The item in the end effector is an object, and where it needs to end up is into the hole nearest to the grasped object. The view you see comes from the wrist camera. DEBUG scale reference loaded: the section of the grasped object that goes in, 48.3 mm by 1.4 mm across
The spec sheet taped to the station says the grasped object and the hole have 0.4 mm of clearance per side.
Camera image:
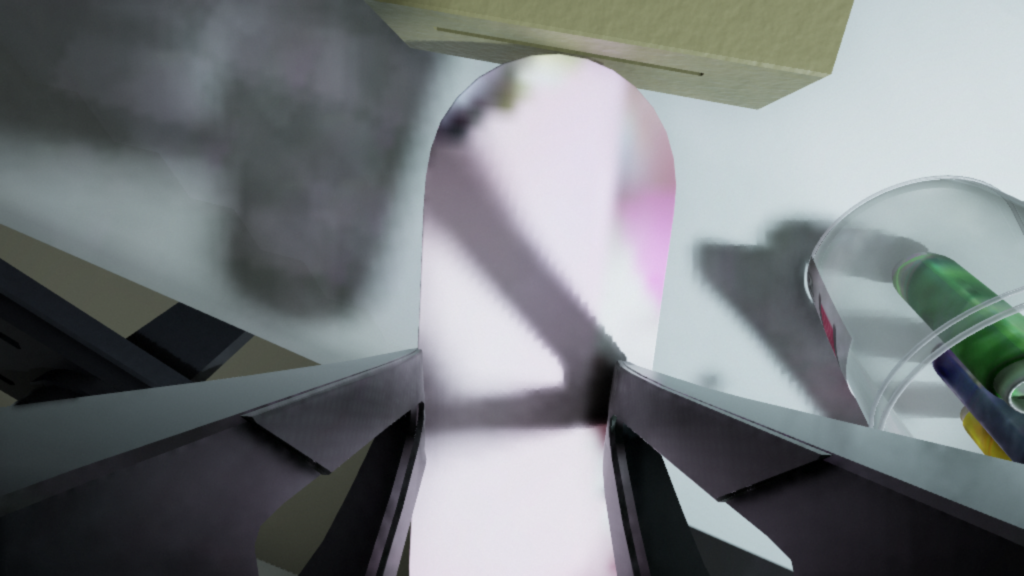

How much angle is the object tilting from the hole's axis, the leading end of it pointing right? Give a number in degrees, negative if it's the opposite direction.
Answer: -7

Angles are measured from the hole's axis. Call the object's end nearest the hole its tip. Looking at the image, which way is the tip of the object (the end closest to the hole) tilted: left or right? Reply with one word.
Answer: left

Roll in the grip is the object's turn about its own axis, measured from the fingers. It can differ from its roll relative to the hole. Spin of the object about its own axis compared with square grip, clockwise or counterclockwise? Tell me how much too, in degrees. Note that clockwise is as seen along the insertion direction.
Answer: Clockwise, 6°

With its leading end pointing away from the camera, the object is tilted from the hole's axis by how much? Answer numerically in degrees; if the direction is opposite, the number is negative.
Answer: 1

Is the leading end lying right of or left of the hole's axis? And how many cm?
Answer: Right, 0.01 cm

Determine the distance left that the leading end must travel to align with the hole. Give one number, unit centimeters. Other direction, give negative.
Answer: 0.01

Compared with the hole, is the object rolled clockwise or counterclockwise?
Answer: Clockwise
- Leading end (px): (565, 54)
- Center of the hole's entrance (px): (565, 50)
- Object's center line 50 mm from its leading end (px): (542, 324)
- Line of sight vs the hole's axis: 74°
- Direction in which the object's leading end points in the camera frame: [0.07, -0.98, -0.18]

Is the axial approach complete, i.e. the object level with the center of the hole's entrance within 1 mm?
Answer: Yes
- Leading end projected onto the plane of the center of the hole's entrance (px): (566, 51)
